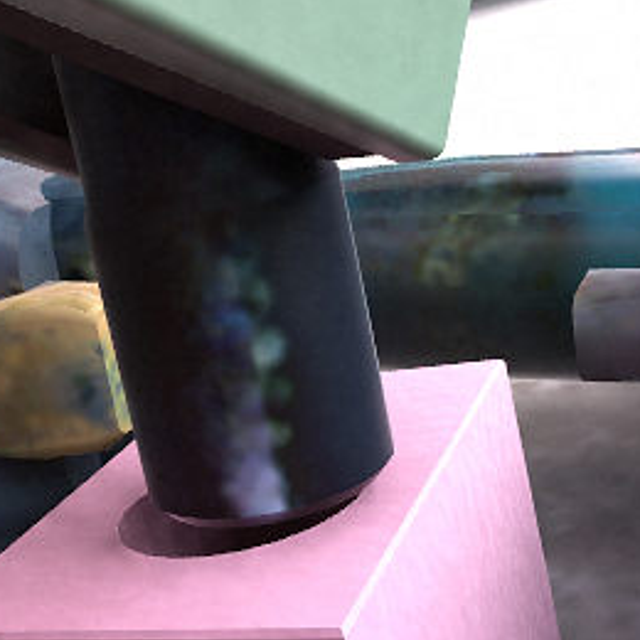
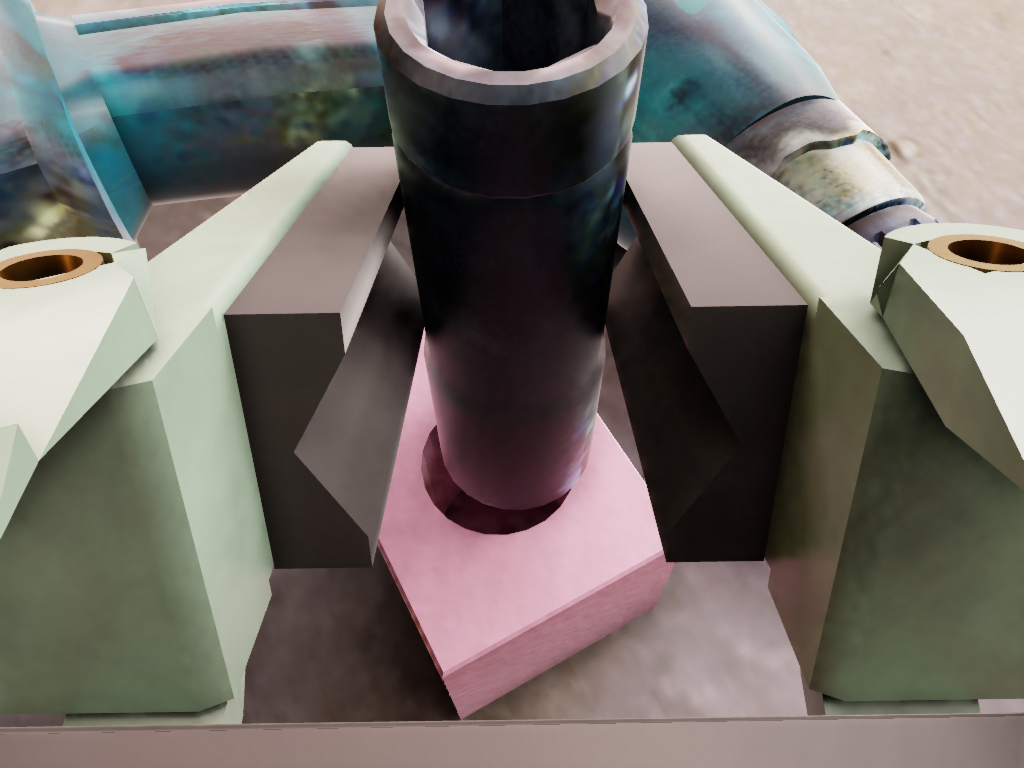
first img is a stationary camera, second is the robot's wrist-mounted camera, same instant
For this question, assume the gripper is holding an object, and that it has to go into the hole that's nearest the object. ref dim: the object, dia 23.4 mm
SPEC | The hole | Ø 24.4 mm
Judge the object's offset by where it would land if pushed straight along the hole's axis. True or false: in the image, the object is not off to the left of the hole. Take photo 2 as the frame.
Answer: True
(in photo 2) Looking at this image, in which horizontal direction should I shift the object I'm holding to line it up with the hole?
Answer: To the left.
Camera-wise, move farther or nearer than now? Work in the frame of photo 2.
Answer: Nearer
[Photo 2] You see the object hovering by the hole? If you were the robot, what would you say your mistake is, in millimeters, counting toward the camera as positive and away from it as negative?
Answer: -2 mm
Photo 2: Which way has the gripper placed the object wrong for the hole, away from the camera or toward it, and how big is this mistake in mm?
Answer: Away from the camera, 2 mm.
